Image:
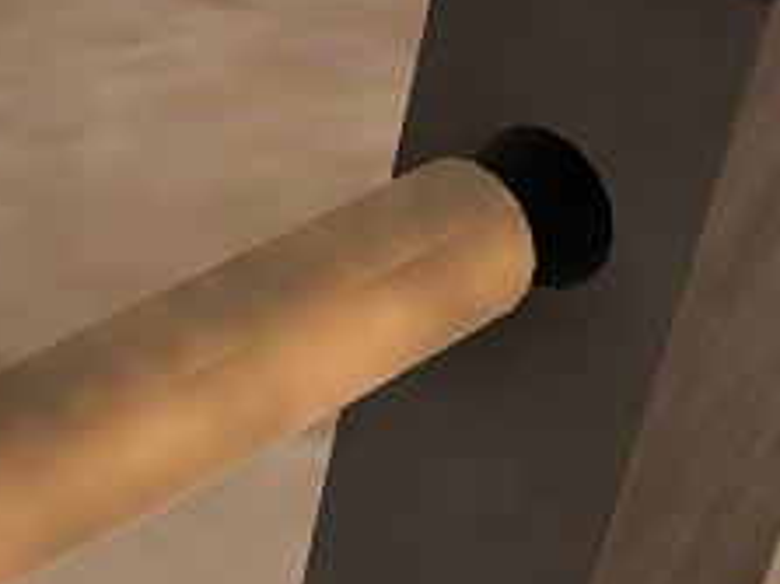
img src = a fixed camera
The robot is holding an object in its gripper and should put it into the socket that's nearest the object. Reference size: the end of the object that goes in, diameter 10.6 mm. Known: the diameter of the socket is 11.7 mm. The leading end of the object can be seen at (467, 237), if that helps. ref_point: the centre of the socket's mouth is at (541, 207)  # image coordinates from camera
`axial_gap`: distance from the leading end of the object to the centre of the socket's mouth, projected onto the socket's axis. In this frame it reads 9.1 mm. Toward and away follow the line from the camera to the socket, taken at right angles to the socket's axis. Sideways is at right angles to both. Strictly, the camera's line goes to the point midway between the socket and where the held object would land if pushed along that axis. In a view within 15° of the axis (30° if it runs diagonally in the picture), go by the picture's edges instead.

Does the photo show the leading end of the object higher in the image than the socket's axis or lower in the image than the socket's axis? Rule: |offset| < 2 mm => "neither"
neither

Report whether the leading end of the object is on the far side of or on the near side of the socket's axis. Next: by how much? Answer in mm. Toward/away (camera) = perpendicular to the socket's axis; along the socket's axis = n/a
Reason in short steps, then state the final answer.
Leading end at (467, 237), socket at (541, 207)
Gap along the axis ≈ 9.1 mm
Pushed straight in, it lands at (549, 190)
Its miss has a component of 16.1 px to the near side
Scale that way ≈ 11.0 px/mm
Offset = 16.1 / 11.0 = 1.5 mm
So: Near side, 1.5 mm

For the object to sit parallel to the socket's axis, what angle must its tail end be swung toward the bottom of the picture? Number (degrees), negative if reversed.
1
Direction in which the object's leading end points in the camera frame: [0.58, -0.35, 0.74]
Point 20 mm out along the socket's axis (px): (349, 318)
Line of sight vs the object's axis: 45°
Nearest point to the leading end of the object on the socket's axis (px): (459, 255)
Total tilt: 1°
